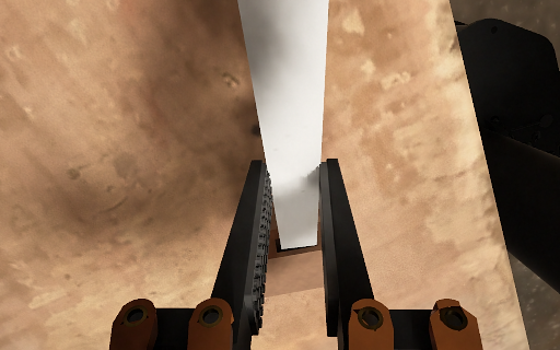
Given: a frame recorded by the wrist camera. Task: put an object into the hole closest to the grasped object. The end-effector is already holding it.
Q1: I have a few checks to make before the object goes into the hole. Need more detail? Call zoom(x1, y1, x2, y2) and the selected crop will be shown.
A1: zoom(210, 110, 400, 300)
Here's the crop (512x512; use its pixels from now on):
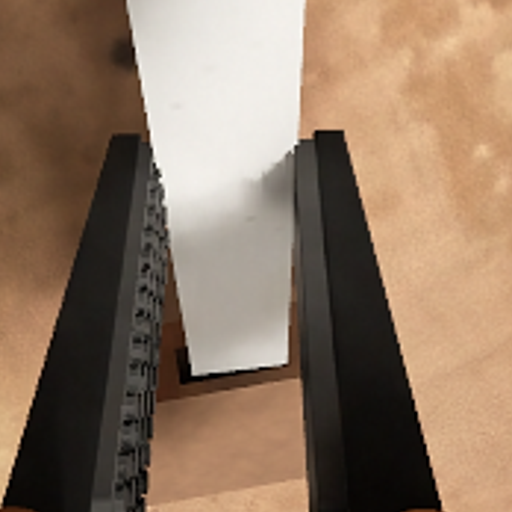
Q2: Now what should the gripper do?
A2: Swing the object's tail end 13° farther from the camera, pivoting on its leading end. Twist it 4° counterclockwise, as seen from its tail end. Move the object 1.5 mm left and 2.8 mm farther from the camera. Then guide it straight in.
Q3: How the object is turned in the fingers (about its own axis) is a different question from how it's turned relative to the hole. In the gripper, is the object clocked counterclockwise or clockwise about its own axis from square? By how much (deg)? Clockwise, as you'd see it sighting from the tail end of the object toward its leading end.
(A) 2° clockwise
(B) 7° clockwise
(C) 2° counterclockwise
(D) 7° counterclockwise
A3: D
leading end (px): x=238, y=357
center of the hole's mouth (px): x=231, y=357
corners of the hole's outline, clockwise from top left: x=174, y=348, x=280, y=330, x=290, y=365, x=180, y=385
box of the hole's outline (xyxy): [174, 330, 290, 385]
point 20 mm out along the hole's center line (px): x=226, y=302
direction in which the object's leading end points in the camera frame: [0.07, 0.52, 0.85]
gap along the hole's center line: 3.9 mm
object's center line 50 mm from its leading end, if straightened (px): x=224, y=202
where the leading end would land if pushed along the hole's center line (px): x=238, y=367
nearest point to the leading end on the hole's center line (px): x=230, y=347
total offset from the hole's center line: 3.2 mm
